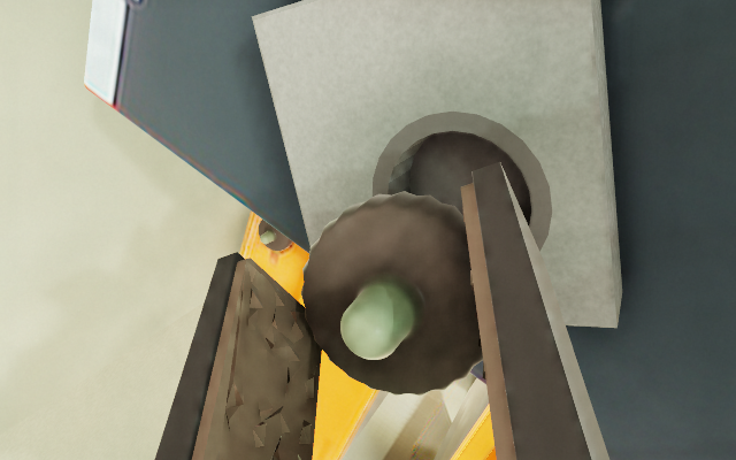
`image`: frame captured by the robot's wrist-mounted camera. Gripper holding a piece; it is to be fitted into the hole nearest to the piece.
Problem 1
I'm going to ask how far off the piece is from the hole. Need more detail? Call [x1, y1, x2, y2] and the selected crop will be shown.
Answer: [280, 0, 680, 400]
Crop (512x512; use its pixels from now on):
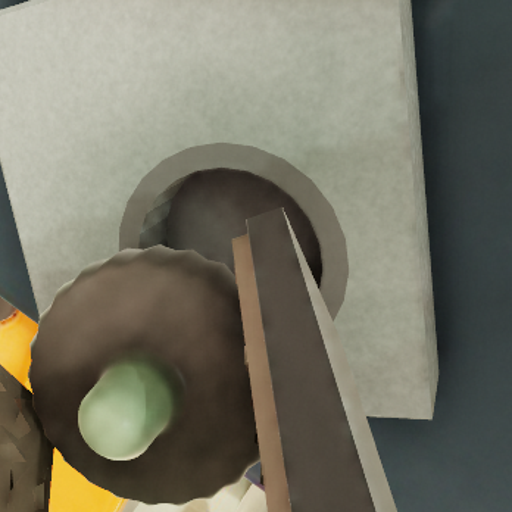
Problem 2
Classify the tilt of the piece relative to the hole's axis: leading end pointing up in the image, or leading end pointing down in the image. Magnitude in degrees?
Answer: 10.7° down
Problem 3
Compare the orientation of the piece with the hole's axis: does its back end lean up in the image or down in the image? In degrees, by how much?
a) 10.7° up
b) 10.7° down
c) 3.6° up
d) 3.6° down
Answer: a
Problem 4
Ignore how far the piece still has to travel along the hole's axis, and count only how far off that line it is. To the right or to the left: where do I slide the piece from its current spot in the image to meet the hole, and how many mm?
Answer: To the left, 3.7 mm
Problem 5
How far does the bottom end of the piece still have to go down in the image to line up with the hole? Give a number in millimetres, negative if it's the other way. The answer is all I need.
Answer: -2.6
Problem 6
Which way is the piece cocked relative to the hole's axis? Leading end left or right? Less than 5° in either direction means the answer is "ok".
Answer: Left
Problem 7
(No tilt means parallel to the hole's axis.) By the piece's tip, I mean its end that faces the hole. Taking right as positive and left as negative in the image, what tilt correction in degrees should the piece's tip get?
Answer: 8.3°
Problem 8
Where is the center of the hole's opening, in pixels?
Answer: [224, 262]
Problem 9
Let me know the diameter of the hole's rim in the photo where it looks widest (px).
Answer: 192
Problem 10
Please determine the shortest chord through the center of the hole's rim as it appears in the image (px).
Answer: 173
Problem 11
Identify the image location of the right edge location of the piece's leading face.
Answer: [288, 390]
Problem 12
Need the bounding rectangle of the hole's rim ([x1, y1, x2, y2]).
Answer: [138, 167, 322, 349]
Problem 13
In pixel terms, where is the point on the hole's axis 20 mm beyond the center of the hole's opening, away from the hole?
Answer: [186, 299]
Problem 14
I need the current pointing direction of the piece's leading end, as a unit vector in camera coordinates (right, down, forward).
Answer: [0.31, -0.20, 0.93]
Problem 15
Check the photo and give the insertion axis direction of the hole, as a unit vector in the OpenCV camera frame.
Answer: [0.46, -0.35, 0.82]
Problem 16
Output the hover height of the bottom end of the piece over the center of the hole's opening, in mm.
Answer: 38.5
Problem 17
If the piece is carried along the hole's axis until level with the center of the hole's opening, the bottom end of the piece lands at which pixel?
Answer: [242, 278]
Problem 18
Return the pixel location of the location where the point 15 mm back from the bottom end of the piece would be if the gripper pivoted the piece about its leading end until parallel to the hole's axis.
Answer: [115, 418]
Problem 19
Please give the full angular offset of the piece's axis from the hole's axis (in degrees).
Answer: 13.6
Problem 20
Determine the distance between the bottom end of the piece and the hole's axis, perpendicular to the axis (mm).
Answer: 4.5
